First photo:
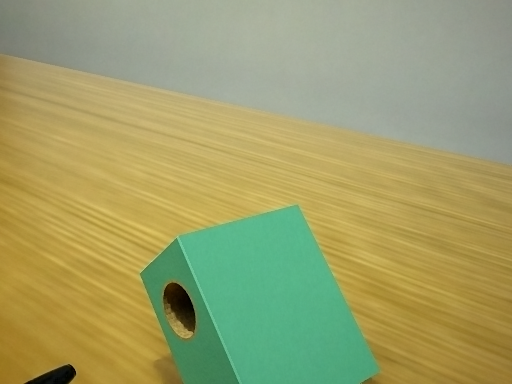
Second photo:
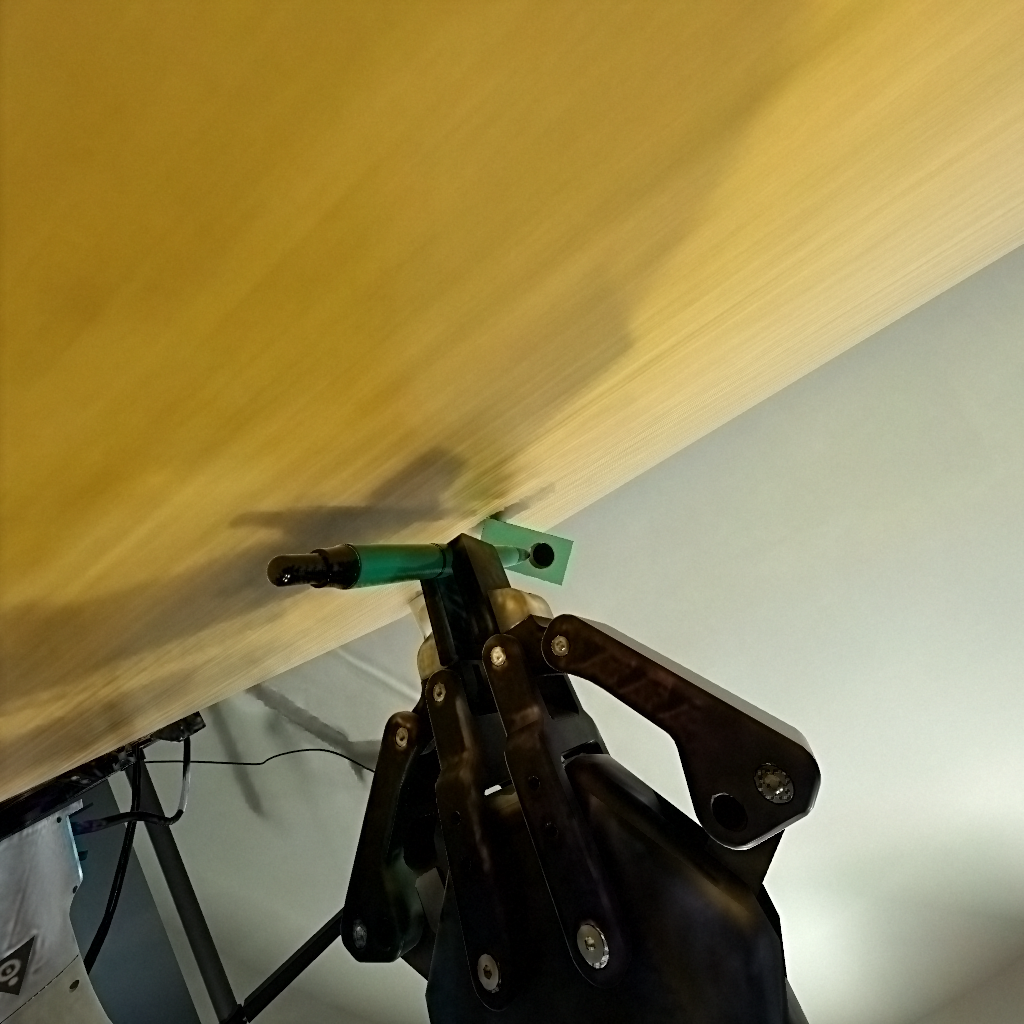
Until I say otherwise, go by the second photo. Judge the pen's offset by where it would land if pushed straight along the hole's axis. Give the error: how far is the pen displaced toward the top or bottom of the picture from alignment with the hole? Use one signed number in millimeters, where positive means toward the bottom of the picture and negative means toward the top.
-1.3 mm
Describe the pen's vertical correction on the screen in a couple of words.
Move it down
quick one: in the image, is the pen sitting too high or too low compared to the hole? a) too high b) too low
a
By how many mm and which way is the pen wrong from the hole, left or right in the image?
4.6 mm left
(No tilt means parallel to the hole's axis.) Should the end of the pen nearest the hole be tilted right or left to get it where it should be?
left
